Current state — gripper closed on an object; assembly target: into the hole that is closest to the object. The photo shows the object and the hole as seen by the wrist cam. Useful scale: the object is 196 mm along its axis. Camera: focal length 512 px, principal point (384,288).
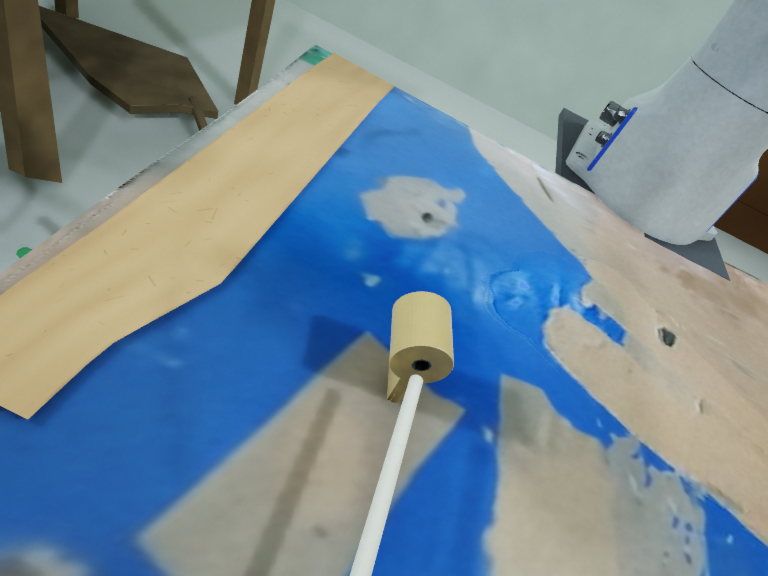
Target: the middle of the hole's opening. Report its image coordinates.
(421,365)
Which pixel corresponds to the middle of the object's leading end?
(417,377)
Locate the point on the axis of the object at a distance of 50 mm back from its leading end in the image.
(390,471)
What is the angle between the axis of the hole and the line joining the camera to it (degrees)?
54.0°
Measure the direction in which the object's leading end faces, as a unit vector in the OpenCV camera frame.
[0.26, -0.63, 0.73]
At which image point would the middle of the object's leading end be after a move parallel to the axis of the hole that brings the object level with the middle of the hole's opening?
(417,365)
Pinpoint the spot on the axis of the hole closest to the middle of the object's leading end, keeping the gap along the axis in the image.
(421,377)
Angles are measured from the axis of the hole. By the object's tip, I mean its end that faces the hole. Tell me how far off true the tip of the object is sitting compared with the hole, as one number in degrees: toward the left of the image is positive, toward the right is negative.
-12.1°
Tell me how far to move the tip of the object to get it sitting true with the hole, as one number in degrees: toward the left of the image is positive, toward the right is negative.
12.1°
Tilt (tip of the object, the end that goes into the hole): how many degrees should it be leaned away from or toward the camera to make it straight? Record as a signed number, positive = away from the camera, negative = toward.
-5.0°
